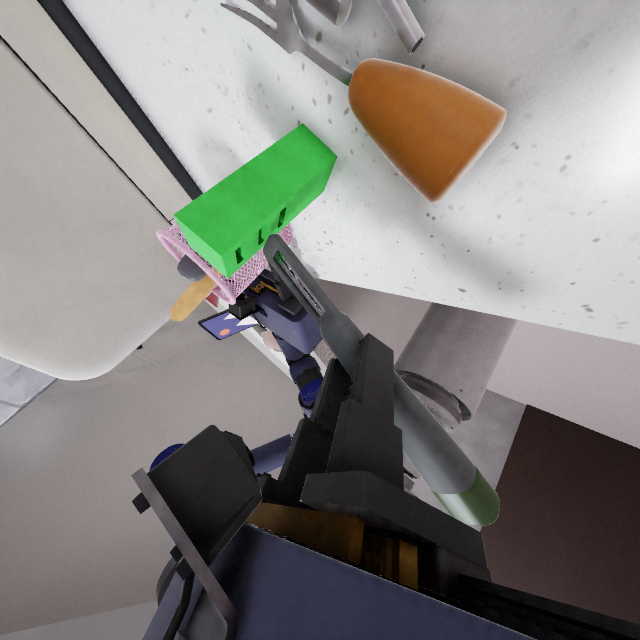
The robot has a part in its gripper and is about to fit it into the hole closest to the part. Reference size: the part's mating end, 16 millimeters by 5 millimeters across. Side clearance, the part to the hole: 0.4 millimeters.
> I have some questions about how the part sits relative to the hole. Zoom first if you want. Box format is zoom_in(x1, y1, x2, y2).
zoom_in(230, 220, 340, 330)
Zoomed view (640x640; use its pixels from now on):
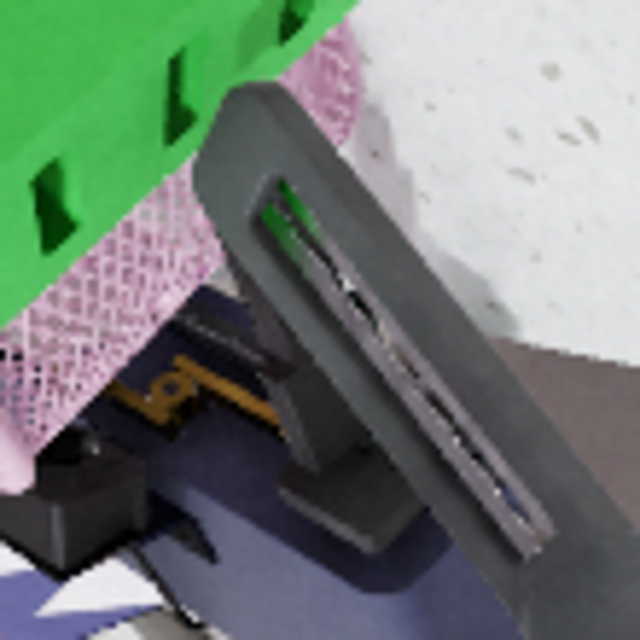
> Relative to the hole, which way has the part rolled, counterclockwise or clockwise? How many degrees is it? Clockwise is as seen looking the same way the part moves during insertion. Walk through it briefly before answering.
Across its leading end, its midline runs from (198, 175) to (249, 69)
Matched to the hole, that would run from (225, 166) to (221, 78)
So it's rolled about 27° clockwise
=> 27° clockwise
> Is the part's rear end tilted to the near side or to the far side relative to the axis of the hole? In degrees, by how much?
13° to the near side
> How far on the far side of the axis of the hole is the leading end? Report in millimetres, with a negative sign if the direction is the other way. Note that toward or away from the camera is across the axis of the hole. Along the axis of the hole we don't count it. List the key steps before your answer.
Leading end at (223, 124), hole at (185, 91)
Gap along the axis ≈ 4.9 mm
Pushed straight in, it lands at (185, 90)
Its miss has a component of 0.5 px to the near side
Scale that way ≈ 3.62 px/mm
Offset = 0.5 / 3.62 = 0.1 mm
=> -0.1
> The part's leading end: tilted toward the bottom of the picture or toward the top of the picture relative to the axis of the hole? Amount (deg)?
10° up
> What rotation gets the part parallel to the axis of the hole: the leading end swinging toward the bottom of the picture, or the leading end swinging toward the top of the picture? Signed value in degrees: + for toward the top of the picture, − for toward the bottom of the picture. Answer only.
-10
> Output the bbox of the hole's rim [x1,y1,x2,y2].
[164, 23, 209, 152]
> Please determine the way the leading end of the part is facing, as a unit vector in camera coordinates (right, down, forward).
[-0.61, -0.79, 0.12]
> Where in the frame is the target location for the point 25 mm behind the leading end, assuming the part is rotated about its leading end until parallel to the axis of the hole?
(414, 294)
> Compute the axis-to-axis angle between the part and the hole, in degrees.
16
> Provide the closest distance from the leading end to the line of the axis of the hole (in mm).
0.1
